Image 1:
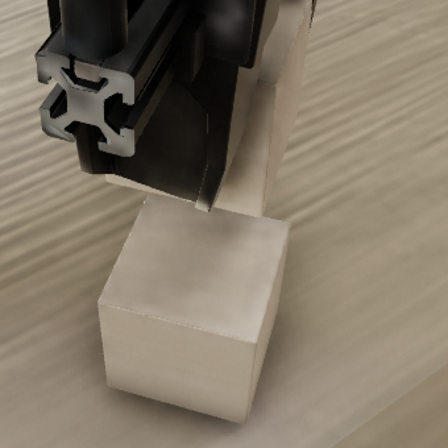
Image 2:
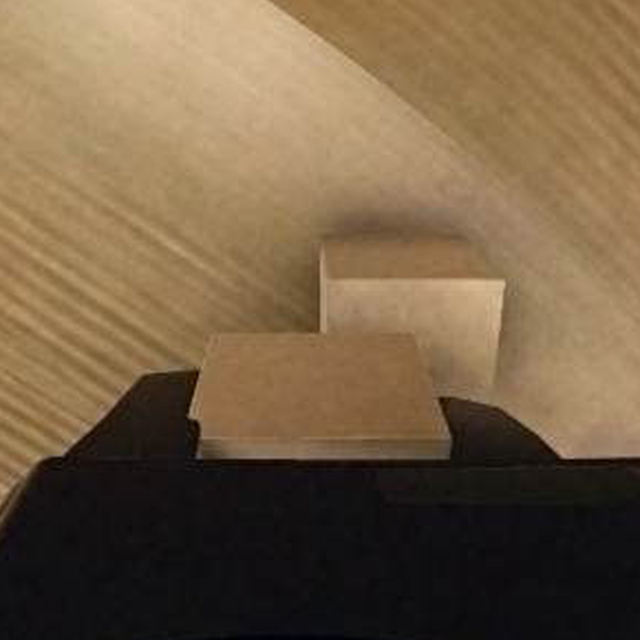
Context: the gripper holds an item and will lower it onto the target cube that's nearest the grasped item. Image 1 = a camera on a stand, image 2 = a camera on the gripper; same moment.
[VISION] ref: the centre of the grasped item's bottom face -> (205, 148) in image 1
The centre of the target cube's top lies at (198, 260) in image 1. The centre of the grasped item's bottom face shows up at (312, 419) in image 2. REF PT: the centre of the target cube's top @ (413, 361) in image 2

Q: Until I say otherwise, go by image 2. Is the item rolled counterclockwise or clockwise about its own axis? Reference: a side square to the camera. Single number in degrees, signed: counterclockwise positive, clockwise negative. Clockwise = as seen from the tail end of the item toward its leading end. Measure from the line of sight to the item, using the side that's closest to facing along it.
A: -2
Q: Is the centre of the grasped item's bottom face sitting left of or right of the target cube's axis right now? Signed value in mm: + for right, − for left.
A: -17.4
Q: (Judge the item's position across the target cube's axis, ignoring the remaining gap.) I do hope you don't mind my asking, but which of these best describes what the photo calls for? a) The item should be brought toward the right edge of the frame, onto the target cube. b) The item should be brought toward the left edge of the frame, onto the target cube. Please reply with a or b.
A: a
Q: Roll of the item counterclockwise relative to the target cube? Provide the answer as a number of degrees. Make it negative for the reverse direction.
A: -1
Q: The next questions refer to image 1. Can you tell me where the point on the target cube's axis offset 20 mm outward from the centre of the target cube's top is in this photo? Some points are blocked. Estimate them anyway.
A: (200, 182)
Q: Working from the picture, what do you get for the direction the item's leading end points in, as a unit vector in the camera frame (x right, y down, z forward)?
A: [0.00, 0.69, 0.72]
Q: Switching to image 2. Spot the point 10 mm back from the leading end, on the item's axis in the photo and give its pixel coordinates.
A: (313, 456)
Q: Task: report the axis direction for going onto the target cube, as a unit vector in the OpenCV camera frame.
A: [-0.02, -0.50, 0.87]
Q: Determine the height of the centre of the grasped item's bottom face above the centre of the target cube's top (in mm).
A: 11.5
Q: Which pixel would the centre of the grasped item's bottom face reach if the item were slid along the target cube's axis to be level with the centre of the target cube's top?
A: (310, 384)
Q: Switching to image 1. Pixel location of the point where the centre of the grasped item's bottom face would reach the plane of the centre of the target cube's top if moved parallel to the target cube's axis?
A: (203, 191)
